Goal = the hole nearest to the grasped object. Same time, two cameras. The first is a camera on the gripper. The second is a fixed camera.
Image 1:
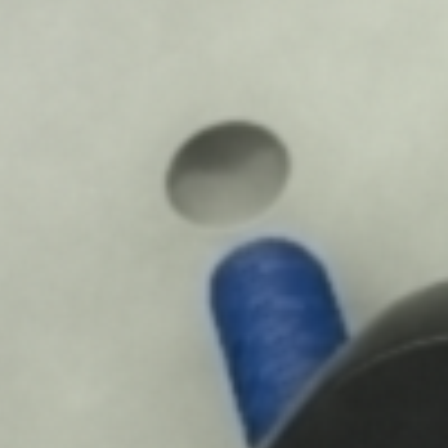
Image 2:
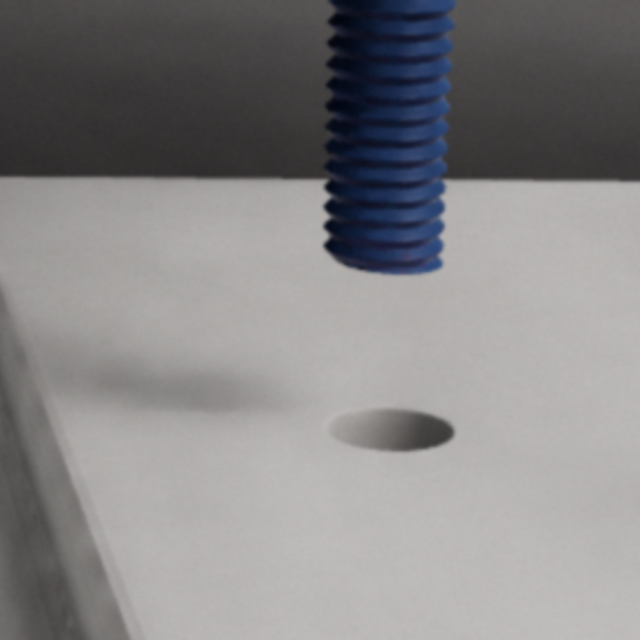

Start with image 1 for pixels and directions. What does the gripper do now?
It's lined up and straight, so guide it straight in.
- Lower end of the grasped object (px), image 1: (267, 286)
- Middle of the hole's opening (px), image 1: (228, 177)
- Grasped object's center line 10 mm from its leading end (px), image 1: (299, 382)
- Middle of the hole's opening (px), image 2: (390, 427)
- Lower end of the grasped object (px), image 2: (383, 259)
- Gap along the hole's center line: 12.0 mm
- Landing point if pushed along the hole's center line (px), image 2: (384, 426)
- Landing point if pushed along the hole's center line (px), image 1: (229, 182)
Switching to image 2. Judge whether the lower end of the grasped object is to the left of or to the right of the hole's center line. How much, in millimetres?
0.4 mm left
